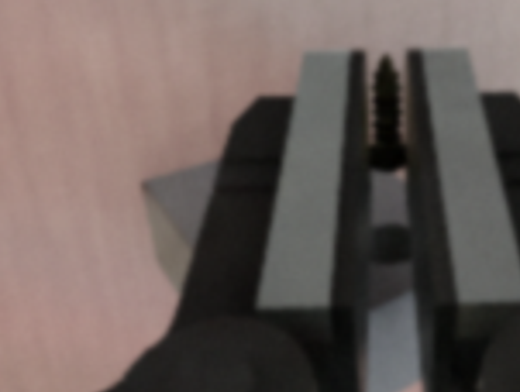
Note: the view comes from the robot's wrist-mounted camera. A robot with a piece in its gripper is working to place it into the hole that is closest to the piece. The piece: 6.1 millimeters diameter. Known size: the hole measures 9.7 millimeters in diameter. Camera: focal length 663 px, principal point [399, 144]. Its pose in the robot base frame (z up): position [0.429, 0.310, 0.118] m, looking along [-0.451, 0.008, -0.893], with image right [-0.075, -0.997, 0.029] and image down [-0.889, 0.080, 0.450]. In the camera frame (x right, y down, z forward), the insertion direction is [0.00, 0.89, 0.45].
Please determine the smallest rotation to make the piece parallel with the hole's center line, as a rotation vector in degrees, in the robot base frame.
[0, 4, -1]

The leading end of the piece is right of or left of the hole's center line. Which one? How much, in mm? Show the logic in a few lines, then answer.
Leading end at [388, 163], hole at [390, 243]
Gap along the axis ≈ 15.9 mm
Pushed straight in, it lands at [388, 266]
Its miss has a component of 1.4 px left
Scale that way ≈ 7.2 px/mm
Offset = 1.4 / 7.2 = 0.2 mm
Answer: Left, 0.2 mm

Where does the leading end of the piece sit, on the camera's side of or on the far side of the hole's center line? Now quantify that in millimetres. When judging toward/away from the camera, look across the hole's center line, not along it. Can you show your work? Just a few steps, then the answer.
Leading end at [388, 163], hole at [390, 243]
Gap along the axis ≈ 15.9 mm
Pushed straight in, it lands at [388, 266]
Its miss has a component of 23.2 px towards the camera
Scale that way ≈ 4.3 px/mm
Offset = 23.2 / 4.3 = 5.4 mm
Answer: Camera's side, 5.4 mm

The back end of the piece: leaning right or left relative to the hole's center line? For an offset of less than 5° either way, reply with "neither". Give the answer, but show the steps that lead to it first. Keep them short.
Leading end at [388, 163]
10 mm back along its center line: [386, 91]
If it were straight, that would be at [387, 88]
The difference has a component of 0.8 px left
At about 8.53 px/mm, that's 0.8 / 8.53 = 0.1 mm
Its back end leans asin(0.1 / 10) = 1° that way, so its leading end points right
Answer: neither

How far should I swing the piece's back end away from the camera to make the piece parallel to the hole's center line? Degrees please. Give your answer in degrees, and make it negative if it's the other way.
4

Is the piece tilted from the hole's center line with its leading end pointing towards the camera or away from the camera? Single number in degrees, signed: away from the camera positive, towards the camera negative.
4

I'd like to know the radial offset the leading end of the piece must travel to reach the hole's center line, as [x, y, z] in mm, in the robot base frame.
[0.0, -0.3, -5.4]

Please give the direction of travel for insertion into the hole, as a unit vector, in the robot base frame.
[-1.00, 0.08, 0.00]
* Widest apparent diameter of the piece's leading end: 50 px
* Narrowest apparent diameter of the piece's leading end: 26 px
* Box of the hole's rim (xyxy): [355, 224, 424, 264]
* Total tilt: 4°
